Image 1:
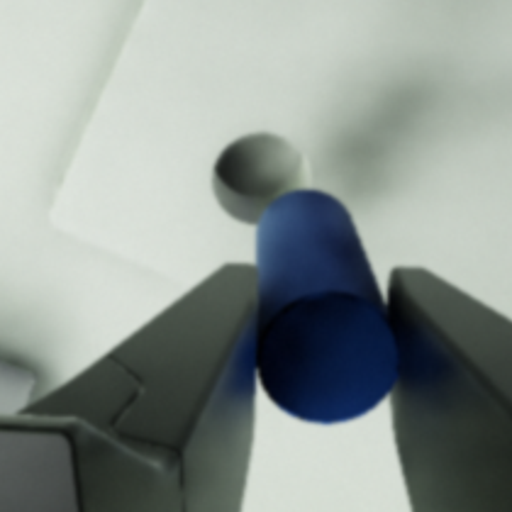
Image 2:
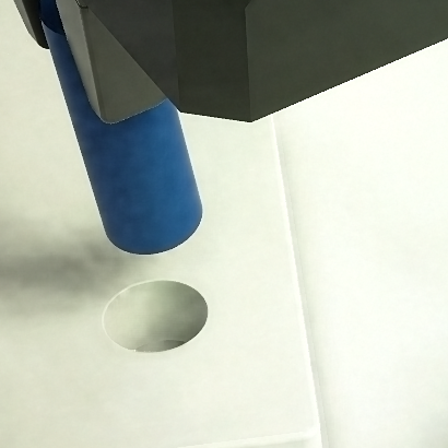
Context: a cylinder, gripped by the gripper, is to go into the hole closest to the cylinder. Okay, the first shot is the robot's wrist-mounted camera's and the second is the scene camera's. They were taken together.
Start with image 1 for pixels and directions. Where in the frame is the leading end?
(305, 237)

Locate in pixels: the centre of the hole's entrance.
(261, 179)

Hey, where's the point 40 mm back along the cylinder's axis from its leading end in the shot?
(323, 330)

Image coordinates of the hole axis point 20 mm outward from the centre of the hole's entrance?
(269, 224)

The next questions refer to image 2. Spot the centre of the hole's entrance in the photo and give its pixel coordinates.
(155, 315)

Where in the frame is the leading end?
(153, 218)

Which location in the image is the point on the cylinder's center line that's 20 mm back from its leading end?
(129, 133)

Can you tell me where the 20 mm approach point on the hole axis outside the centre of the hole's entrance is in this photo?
(141, 222)

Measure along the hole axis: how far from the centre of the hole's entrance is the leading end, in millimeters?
13.7 mm

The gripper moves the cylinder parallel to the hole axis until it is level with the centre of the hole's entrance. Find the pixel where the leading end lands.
(162, 281)

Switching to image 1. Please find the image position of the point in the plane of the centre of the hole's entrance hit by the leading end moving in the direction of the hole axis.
(297, 206)

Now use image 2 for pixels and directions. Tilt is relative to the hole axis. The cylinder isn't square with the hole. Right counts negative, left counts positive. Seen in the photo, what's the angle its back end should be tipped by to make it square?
-5.4°

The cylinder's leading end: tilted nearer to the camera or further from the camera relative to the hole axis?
further

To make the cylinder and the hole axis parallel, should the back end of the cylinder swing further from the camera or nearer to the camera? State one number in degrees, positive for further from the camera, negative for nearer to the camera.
5.8

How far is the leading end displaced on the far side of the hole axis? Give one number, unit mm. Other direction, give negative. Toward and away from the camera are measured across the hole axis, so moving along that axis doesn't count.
7.7

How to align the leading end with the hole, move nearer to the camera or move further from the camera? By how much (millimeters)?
nearer, 7.7 mm
